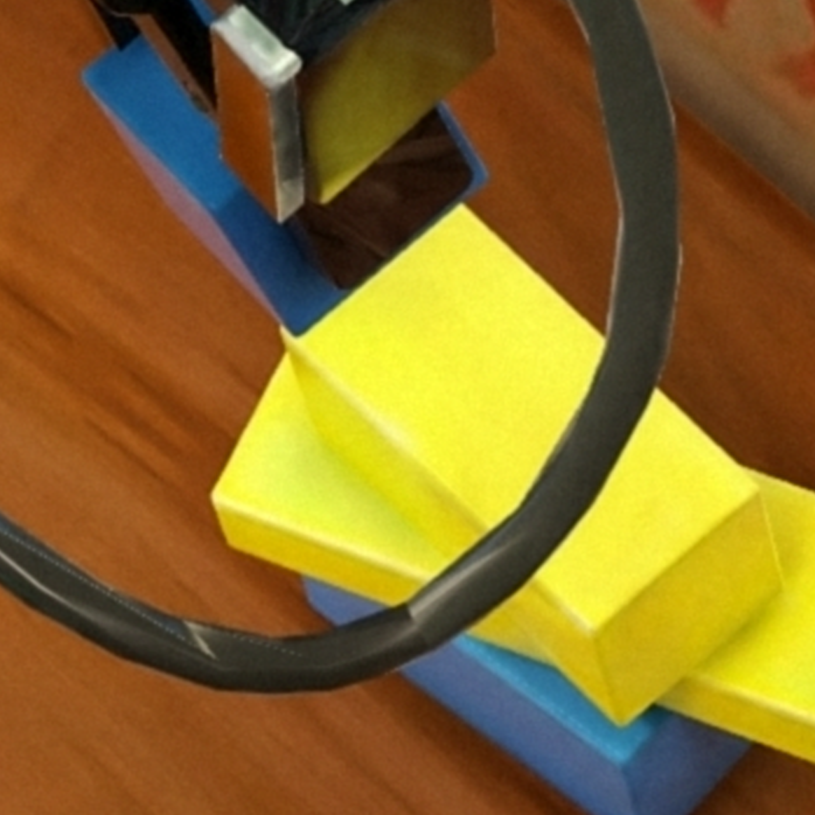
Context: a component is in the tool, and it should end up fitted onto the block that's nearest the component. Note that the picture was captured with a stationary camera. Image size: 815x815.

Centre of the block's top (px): (517, 404)
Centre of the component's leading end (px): (328, 192)
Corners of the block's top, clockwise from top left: (274, 325), (444, 183), (764, 485), (591, 632)
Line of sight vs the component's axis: 39.0°
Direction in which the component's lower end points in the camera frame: [0.33, 0.54, 0.78]
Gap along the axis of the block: 65 mm
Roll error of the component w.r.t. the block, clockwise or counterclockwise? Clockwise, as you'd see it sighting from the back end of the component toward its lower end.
Clockwise
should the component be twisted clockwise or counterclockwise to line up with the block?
counterclockwise
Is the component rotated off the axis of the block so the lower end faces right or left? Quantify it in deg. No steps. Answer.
10.0° right
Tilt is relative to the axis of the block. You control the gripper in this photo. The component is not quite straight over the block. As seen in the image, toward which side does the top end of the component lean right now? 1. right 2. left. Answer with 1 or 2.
2
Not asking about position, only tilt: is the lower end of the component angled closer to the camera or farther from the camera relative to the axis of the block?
Closer
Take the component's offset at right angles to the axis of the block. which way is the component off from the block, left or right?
left
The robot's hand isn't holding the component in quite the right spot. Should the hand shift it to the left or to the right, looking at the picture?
It should shift it to the right.
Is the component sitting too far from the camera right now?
No
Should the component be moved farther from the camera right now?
Yes
